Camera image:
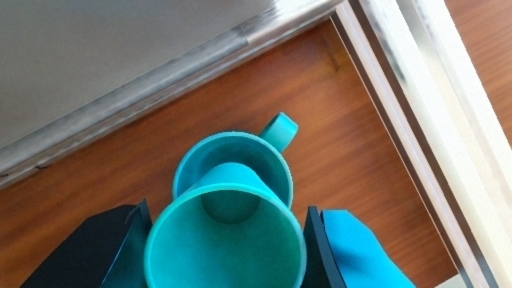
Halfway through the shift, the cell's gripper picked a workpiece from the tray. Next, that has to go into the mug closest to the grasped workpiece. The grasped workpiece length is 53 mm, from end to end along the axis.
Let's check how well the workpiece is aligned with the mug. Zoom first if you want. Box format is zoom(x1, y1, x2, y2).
zoom(160, 88, 360, 288)
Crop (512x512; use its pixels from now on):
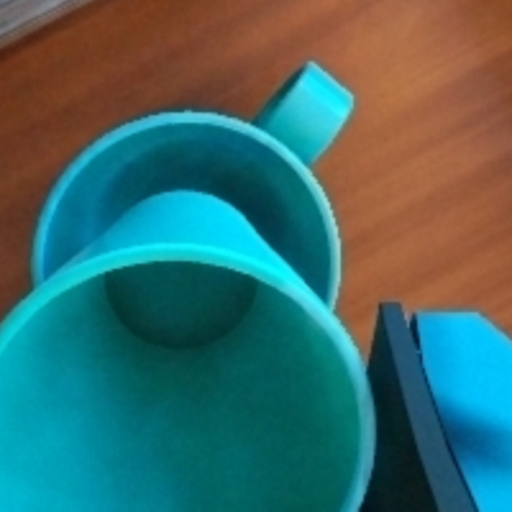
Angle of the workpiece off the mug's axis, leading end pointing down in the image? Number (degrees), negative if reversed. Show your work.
Leading end at (182,270)
50 mm back along its center line: (172,430)
If it were straight, that would be at (168,395)
The difference has a component of 35.9 px down in the image
At about 9.34 px/mm, that's 35.9 / 9.34 = 3.8 mm
Its rear end leans asin(3.8 / 50) = 4° that way, so its leading end points up in the image
So: -4
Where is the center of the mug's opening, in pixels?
(188,267)
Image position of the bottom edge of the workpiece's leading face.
(183,349)
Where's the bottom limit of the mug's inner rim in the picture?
(189,408)
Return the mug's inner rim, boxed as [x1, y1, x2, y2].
[40, 122, 331, 407]
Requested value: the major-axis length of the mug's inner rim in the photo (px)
291
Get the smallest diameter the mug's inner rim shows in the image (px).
283
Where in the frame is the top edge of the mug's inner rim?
(187,122)
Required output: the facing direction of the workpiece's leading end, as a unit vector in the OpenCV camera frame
[-0.08, -0.14, 0.99]
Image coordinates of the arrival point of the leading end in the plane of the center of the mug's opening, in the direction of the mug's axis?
(183,264)
